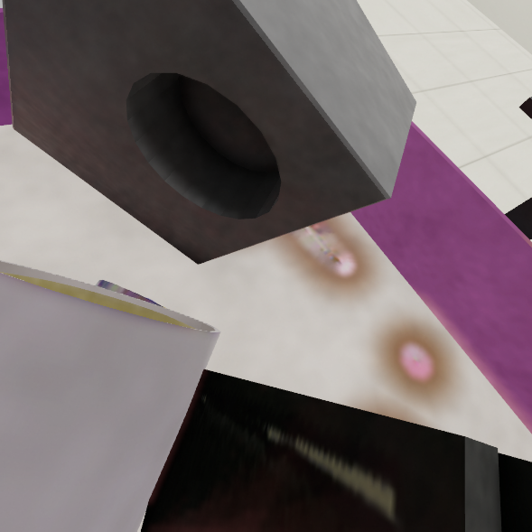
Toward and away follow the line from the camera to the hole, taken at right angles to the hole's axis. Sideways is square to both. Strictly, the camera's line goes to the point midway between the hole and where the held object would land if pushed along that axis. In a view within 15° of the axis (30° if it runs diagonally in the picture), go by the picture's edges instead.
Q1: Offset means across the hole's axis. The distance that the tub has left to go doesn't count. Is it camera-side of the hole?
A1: Yes.
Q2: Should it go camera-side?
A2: No.
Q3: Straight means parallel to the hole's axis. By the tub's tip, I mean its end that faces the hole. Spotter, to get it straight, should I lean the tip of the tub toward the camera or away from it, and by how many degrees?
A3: Away from the camera, 12°
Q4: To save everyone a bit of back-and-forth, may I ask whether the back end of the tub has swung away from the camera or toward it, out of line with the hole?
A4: Away
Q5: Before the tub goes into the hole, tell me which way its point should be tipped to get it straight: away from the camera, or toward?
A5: Away
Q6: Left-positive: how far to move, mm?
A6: 4 mm
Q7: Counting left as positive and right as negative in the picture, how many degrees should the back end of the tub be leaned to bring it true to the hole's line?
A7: 13°
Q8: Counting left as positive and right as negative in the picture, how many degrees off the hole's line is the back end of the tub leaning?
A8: -13°
